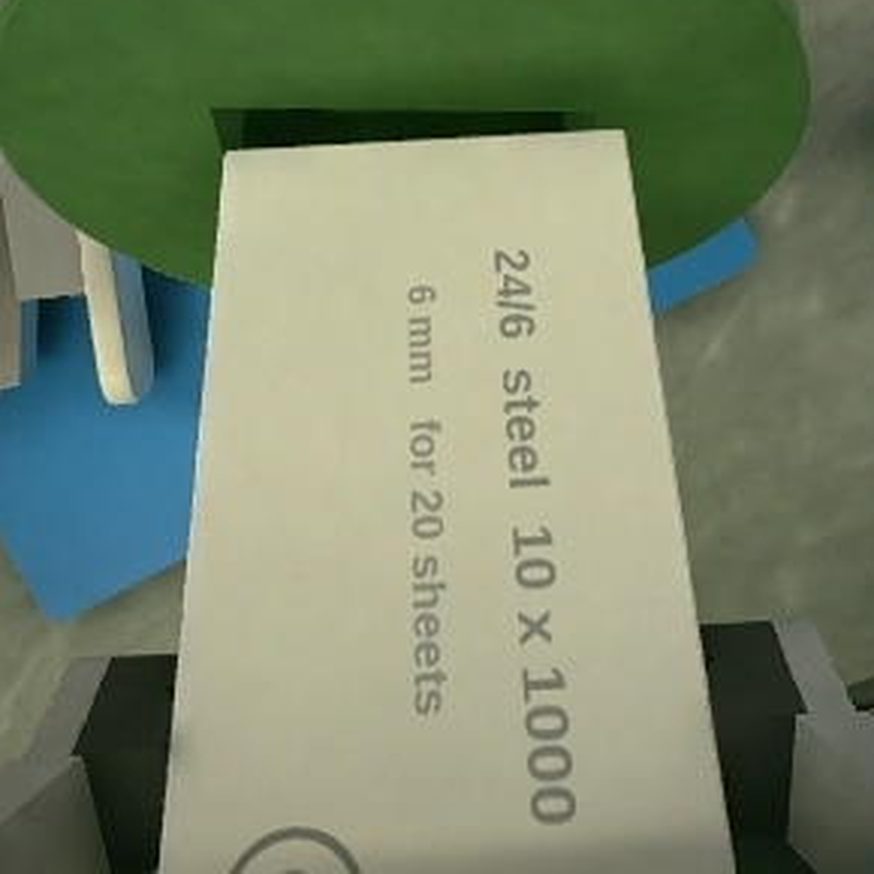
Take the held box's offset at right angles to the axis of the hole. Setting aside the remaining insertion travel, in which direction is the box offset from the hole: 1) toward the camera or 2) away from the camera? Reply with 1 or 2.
1

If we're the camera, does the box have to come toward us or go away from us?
away from us

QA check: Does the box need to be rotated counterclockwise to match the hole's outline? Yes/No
No

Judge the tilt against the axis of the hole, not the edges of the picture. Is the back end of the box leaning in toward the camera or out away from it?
toward

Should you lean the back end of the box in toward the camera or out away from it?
away

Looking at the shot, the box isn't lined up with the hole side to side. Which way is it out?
Right

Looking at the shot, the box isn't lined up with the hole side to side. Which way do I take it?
Left

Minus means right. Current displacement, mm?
-4.1 mm
